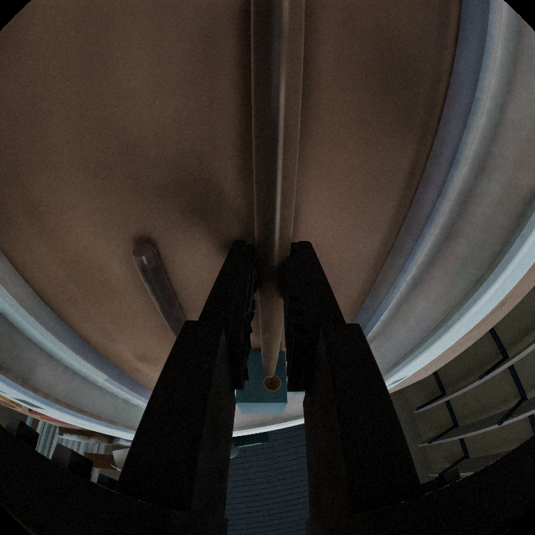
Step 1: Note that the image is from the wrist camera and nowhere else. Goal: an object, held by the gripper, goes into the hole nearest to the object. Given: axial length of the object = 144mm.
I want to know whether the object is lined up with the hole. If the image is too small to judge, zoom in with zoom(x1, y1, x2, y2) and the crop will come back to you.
zoom(240, 330, 340, 430)
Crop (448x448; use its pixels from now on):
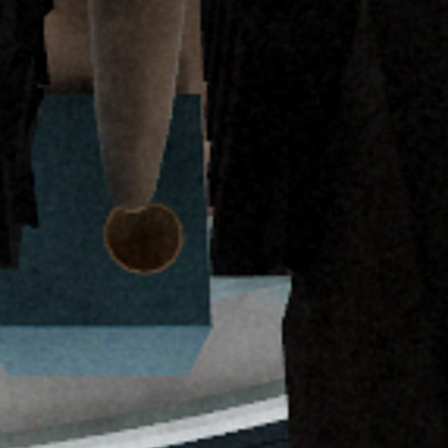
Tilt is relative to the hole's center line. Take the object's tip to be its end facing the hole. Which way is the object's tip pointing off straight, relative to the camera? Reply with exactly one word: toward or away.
toward
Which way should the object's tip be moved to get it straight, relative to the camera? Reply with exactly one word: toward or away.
away
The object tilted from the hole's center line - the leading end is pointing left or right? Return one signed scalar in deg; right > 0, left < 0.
1
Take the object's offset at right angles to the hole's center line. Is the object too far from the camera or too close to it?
Too far from the camera, by 3 mm.
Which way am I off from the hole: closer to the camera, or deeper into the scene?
Deeper into the scene.
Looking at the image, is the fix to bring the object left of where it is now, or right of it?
The fix is to bring it right.
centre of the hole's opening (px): (142, 236)
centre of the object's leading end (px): (130, 190)
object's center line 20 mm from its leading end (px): (132, 114)
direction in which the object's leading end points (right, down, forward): [-0.01, 0.73, 0.68]
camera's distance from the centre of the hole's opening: 13.8 cm
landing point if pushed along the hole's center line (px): (129, 213)
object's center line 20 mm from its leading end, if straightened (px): (134, 129)
